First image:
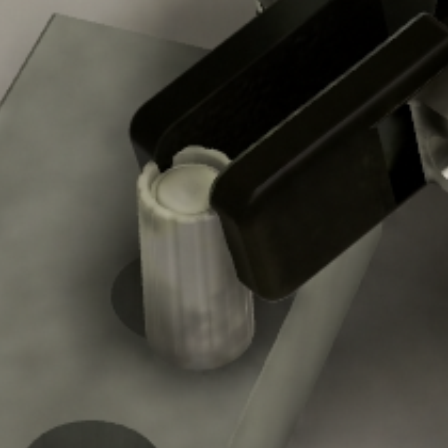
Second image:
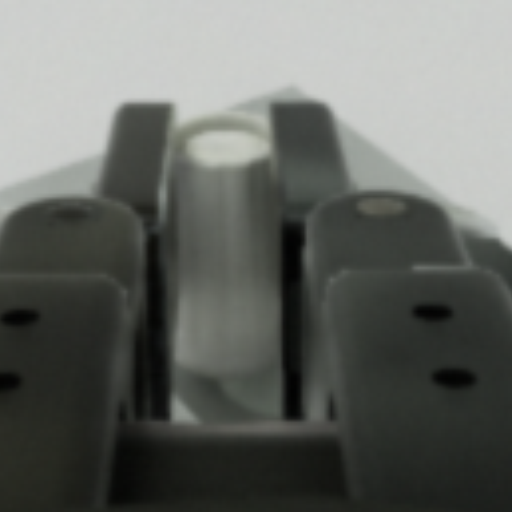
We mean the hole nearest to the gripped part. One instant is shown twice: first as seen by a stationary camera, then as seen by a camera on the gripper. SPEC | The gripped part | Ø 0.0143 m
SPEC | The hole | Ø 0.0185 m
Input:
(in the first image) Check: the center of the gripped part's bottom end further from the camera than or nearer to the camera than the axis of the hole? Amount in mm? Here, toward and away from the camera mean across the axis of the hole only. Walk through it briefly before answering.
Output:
The first image: bottom at (200, 330), hole at (180, 296)
The second image: bottom at (231, 346), hole at (292, 363)
Let g be the gap along the axis, d the offset away from the first image's camera, and s the offset to the right in the first image
s ≈ 2.7 mm
In the first image it looks -4.4 mm out along the axis: 0.72 g + 0.69 d = -4.4
In the second image it looks 2.0 mm out along the axis: 0.75 g - 0.41 d - 0.52 s = 2.0
Solving: g = 0.7 mm, d = -7.1 mm
Final answer: 7.1 mm nearer

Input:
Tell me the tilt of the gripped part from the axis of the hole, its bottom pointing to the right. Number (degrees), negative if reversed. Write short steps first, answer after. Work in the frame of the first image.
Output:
Bottom at (200, 330)
20 mm back along its center line: (192, 225)
If it were straight, that would be at (204, 217)
The difference has a component of 11.3 px to the left
At about 7.87 px/mm, that's 11.3 / 7.87 = 1.4 mm
Its upper end leans asin(1.4 / 20) = 4° that way, so its bottom points to the right
Final answer: 4

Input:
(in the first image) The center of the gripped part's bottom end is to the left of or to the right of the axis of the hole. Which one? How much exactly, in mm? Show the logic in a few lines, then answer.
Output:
Bottom at (200, 330), hole at (180, 296)
Gap along the axis ≈ 0.7 mm
Pushed straight in, it lands at (199, 334)
Its miss has a component of 20.6 px to the right
Scale that way ≈ 7.59 px/mm
Offset = 20.6 / 7.59 = 2.7 mm
Final answer: 2.7 mm right

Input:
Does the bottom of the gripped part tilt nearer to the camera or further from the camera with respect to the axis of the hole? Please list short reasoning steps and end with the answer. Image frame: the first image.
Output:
Bottom at (200, 330)
20 mm back along its center line: (192, 225)
If it were straight, that would be at (204, 217)
The difference has a component of 7.3 px nearer to the camera
At about 5.32 px/mm, that's 7.3 / 5.32 = 1.4 mm
Its upper end leans asin(1.4 / 20) = 4° that way, so its bottom points further from the camera
Final answer: Further
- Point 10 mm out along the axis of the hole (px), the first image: (182, 241)
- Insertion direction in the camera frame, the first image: [-0.01, 0.75, 0.66]
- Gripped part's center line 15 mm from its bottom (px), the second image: (227, 237)
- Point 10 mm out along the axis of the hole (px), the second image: (292, 297)
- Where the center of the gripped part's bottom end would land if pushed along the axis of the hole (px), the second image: (231, 350)

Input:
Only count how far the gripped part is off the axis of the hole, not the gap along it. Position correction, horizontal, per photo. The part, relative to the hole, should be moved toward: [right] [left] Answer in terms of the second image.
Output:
Right

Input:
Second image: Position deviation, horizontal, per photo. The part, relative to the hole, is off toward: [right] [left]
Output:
Left
